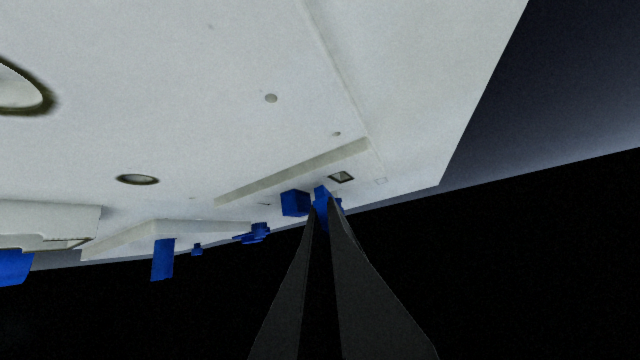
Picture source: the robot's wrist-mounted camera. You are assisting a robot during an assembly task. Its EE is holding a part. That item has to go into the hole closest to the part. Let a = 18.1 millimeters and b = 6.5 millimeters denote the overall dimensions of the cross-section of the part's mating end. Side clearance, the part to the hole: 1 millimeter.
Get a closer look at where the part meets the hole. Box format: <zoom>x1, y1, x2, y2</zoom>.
<zoom>270, 140, 380, 250</zoom>
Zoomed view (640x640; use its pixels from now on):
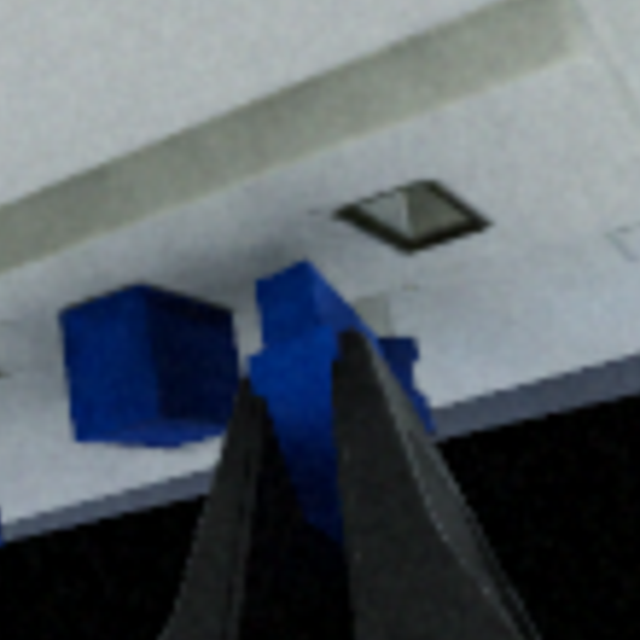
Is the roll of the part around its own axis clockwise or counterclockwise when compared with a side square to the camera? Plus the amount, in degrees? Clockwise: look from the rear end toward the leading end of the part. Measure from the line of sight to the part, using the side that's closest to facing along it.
Counterclockwise, 20°
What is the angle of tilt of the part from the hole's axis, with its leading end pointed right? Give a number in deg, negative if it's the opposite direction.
-1
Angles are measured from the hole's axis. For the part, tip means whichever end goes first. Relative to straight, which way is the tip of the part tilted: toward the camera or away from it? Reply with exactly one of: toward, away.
away
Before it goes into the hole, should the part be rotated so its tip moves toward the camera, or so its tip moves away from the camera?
It should be rotated so its tip moves toward the camera.
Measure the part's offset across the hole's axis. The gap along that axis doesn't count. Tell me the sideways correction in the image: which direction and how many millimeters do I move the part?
Right, 12.9 mm
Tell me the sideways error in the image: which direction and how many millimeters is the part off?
Left, 12.9 mm
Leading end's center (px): [318, 310]
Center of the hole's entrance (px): [417, 220]
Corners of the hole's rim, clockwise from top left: [346, 211], [420, 185], [480, 227], [413, 249]
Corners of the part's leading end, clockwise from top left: [253, 281], [306, 257], [377, 336], [328, 357]
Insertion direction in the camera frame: [-0.19, -0.93, 0.33]
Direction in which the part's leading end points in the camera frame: [-0.15, -0.74, 0.65]
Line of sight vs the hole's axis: 72°
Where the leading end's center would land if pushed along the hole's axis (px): [304, 244]
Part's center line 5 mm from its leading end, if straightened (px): [327, 353]
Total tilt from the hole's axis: 22°
